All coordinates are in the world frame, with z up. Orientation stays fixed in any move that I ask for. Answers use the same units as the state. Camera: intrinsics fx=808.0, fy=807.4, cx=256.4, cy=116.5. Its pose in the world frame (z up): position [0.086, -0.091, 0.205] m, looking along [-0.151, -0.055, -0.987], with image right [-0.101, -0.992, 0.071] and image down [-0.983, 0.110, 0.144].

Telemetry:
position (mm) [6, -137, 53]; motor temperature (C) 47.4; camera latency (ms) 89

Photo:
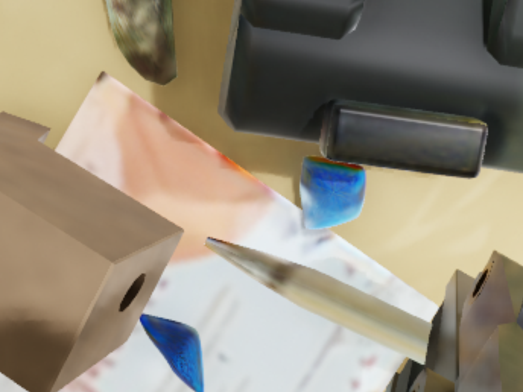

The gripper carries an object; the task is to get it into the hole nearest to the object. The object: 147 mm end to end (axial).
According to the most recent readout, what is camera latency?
89 ms
